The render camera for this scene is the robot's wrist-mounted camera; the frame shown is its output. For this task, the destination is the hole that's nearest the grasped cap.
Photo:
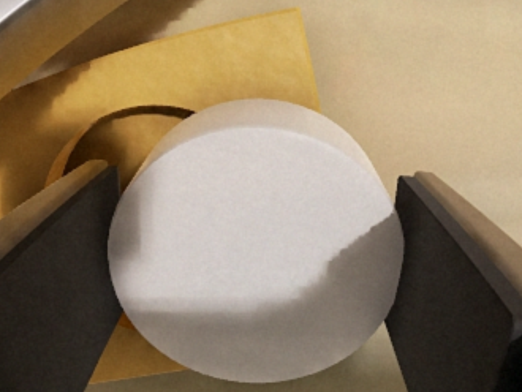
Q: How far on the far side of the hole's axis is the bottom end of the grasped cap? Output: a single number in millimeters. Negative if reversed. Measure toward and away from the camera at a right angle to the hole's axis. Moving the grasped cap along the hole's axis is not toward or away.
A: -9

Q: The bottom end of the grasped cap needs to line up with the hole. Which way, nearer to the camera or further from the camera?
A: Further

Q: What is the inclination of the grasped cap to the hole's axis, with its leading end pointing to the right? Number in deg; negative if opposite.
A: -2

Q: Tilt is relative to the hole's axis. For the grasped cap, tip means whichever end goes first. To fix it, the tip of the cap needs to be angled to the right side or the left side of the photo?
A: It needs to be angled to the right side.

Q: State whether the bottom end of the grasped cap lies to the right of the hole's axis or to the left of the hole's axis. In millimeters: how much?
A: 20 mm right
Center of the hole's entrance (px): [157, 230]
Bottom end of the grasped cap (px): [257, 224]
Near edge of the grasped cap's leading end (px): [302, 106]
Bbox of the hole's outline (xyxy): [41, 105, 283, 335]
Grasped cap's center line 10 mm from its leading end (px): [256, 248]
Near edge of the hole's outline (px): [191, 110]
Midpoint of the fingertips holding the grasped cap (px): [257, 237]
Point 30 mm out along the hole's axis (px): [121, 300]
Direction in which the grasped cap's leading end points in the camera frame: [0.02, -0.57, 0.82]
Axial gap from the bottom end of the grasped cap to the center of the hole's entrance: 3 mm
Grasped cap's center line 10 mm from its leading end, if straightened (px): [256, 244]
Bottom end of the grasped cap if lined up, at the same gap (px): [154, 236]
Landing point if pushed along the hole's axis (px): [257, 219]
